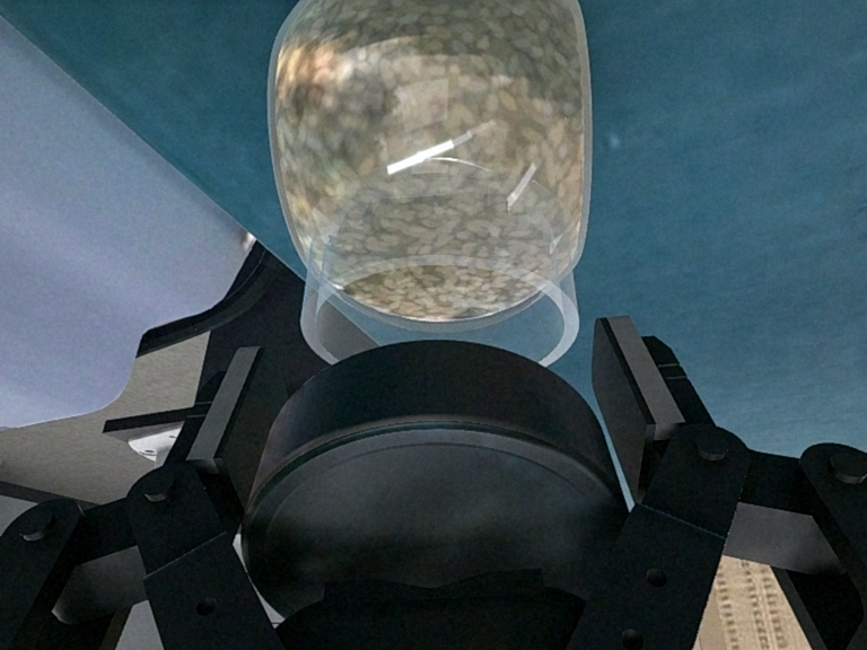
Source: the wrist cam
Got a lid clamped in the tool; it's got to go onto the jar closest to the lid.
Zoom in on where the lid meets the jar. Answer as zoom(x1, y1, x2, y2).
zoom(190, 100, 720, 630)
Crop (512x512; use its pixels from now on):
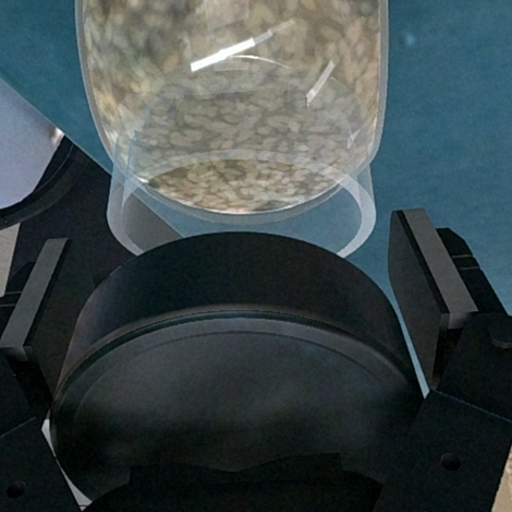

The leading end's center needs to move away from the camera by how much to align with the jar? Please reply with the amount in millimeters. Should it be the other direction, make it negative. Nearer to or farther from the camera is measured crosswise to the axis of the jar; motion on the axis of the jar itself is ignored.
+0.6

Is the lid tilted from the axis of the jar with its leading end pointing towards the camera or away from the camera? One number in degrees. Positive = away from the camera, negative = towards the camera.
+27.5

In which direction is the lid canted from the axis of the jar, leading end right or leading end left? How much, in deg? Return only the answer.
left, 0.6°

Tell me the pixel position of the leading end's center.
(238, 363)

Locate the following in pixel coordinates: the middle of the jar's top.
(241, 228)

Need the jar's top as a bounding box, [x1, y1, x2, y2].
[107, 150, 375, 280]

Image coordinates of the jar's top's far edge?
(240, 280)

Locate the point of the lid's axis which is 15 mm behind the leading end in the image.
(238, 427)

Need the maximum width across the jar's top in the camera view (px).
268 px

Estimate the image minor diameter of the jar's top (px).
130 px

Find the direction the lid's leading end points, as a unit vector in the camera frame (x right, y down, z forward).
[0.00, -0.55, 0.84]

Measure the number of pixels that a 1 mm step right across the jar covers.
4.4

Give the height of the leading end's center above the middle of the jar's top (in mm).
31.3 mm

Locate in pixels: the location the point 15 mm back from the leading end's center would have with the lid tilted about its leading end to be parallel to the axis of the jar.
(237, 443)

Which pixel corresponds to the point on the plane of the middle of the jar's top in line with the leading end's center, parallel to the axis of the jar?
(238, 226)
